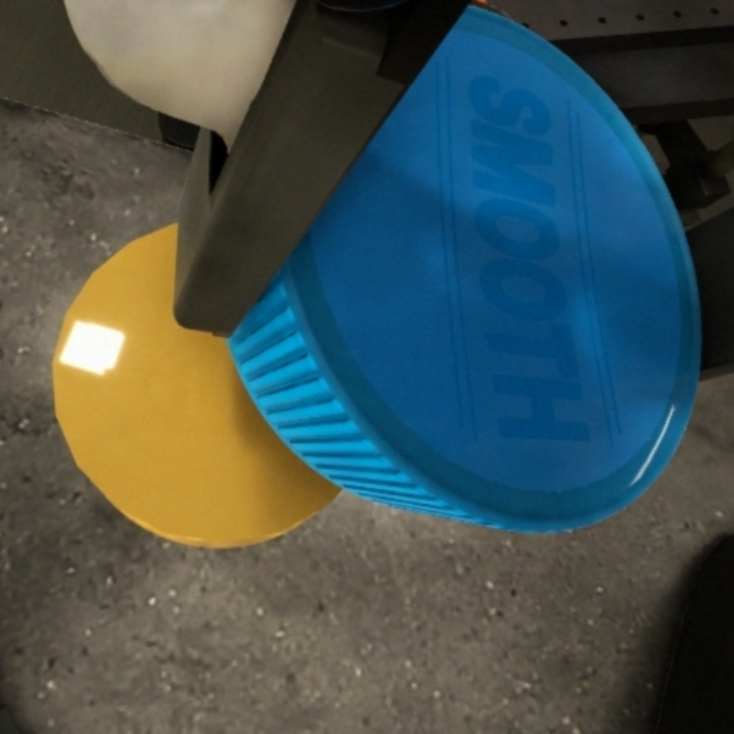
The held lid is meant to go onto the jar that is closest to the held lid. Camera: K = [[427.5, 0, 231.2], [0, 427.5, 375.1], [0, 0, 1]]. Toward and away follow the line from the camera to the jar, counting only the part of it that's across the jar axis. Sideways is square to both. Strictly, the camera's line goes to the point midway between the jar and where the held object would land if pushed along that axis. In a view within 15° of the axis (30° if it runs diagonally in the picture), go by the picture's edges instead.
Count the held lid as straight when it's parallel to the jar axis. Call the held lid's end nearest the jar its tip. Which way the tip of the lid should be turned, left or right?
It should be turned to the right.
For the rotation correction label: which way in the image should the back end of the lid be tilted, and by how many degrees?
Left, 15.7°
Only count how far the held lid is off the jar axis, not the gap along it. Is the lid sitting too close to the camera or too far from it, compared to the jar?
Too far
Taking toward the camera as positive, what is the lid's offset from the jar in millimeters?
-24.6 mm
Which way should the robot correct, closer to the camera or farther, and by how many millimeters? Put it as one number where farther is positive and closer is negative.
-24.6 mm
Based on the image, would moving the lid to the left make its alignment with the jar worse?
No
